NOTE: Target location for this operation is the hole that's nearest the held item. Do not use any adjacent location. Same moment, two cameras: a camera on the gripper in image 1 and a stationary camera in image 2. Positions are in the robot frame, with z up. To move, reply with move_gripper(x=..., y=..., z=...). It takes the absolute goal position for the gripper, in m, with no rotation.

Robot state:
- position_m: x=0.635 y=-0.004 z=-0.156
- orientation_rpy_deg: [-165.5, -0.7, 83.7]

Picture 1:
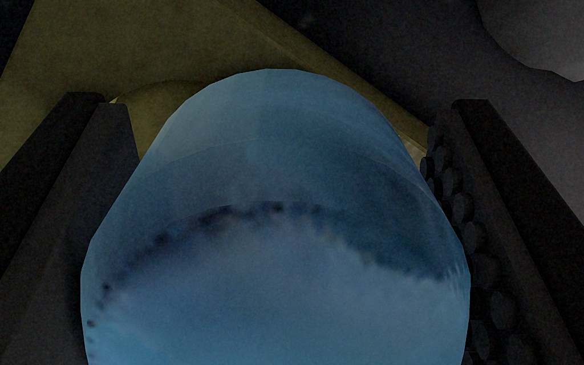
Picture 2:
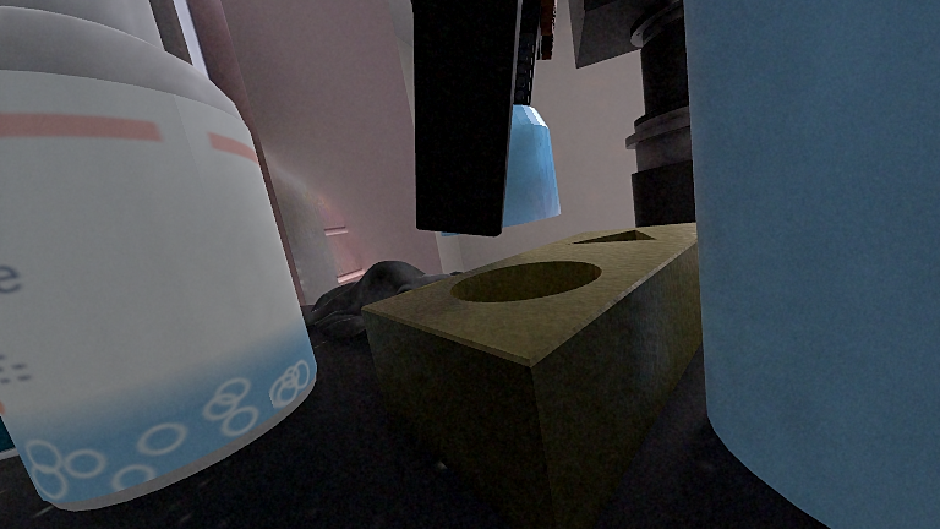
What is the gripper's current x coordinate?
0.635

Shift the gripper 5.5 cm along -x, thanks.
move_gripper(x=0.580, y=-0.004, z=-0.156)

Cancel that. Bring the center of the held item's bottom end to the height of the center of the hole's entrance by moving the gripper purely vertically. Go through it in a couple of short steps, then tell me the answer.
Now at x=0.635 y=-0.004 z=-0.156
Move by x=0.000 y=0.000 z=-0.015
x: 0.635 + 0.000 = 0.635
y: -0.004 + 0.000 = -0.004
z: -0.156 - 0.015 = -0.171
Answer: move_gripper(x=0.635, y=-0.004, z=-0.171)

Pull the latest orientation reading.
[-165.5, -0.7, 83.7]
